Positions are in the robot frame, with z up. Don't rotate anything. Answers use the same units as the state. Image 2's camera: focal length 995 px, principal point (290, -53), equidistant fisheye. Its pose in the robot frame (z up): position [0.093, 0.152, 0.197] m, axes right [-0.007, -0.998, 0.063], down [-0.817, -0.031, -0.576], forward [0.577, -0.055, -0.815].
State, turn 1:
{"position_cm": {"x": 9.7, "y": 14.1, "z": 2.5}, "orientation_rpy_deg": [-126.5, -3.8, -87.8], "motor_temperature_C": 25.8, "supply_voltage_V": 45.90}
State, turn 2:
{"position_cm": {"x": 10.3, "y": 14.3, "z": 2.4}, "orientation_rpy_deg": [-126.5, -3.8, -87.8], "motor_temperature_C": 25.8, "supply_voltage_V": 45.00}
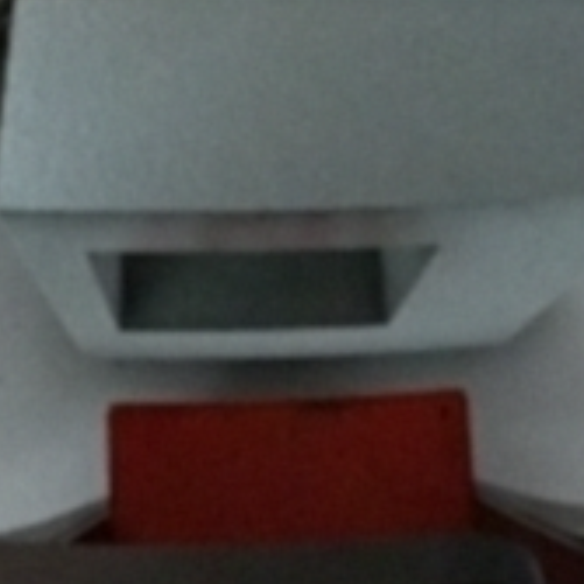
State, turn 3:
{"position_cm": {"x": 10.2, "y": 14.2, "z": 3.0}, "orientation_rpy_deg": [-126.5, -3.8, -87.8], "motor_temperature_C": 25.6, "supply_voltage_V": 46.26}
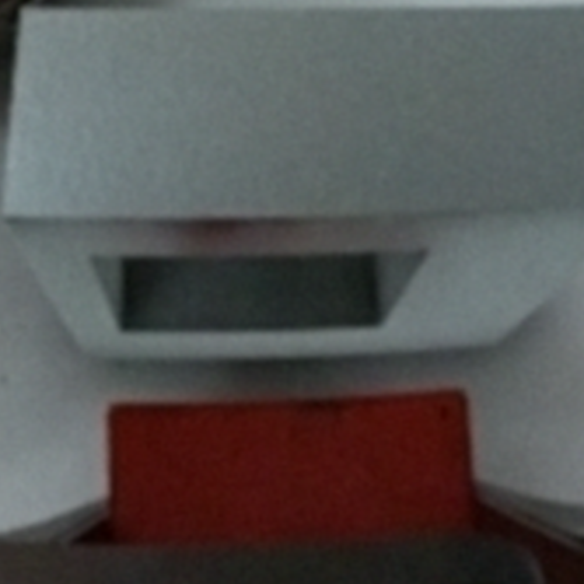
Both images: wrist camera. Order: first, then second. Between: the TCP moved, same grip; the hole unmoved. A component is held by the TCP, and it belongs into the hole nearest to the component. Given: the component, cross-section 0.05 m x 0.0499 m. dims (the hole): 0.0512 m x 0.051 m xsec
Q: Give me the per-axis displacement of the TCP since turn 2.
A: {"x": -0.1, "y": -0.1, "z": 0.6}

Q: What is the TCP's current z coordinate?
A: 3.0

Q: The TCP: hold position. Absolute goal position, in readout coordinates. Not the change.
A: {"x": 10.2, "y": 14.2, "z": 3.0}
